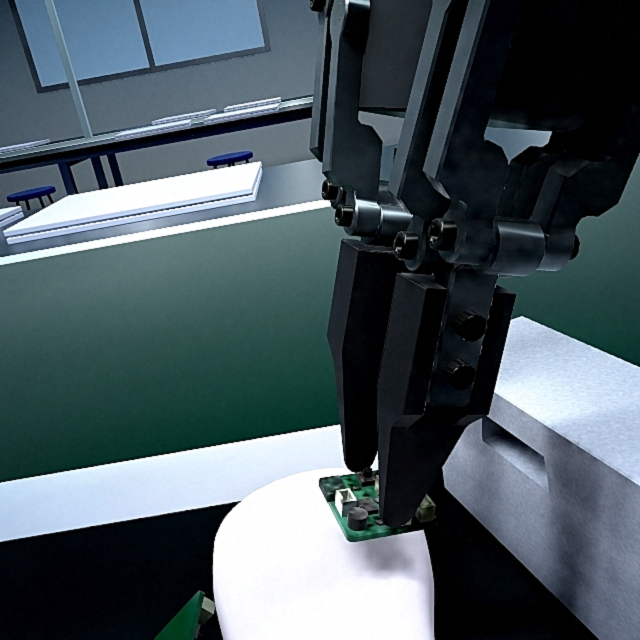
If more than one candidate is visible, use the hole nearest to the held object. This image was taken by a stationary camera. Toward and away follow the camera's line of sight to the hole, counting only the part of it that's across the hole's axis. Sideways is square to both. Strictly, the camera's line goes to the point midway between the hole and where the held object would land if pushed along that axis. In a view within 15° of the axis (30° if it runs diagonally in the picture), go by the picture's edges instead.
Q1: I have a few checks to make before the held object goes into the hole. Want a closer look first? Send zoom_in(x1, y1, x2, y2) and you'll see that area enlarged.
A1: zoom_in(210, 290, 560, 640)
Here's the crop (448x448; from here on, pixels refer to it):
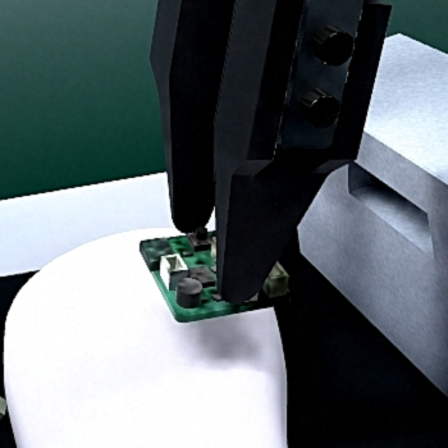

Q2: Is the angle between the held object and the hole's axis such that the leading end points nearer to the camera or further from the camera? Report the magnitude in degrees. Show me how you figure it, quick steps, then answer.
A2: If it were straight, the held object would be seen about 71° from end-on
It's seen about 66° from end-on
Its back end leans 71 - 66 = 5° nearer to the camera, so its leading end points further from the camera
Final answer: Further, 5°

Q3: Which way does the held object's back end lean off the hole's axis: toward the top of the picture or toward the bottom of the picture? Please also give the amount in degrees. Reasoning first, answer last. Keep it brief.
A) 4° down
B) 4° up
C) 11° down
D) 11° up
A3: Leading end at x=266, y=253
20 mm back along its center line: x=171, y=268
If it were straight, that would be at x=174, y=290
The difference has a component of 21.3 px toward the top of the picture
At about 5.43 px/mm, that's 21.3 / 5.43 = 3.9 mm
Its back end leans asin(3.9 / 20) = 11° that way, so its leading end points toward the bottom of the picture
Final answer: D

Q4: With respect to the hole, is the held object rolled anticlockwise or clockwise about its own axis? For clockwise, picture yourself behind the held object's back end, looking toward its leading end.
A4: Clockwise
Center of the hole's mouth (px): x=386, y=203
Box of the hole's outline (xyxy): [348, 160, 433, 258]
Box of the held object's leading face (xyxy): [240, 213, 293, 299]
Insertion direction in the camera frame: [0.92, -0.28, 0.27]
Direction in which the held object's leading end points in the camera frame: [0.95, -0.06, 0.30]
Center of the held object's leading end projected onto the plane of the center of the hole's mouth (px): x=387, y=204
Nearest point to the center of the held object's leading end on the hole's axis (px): x=265, y=252
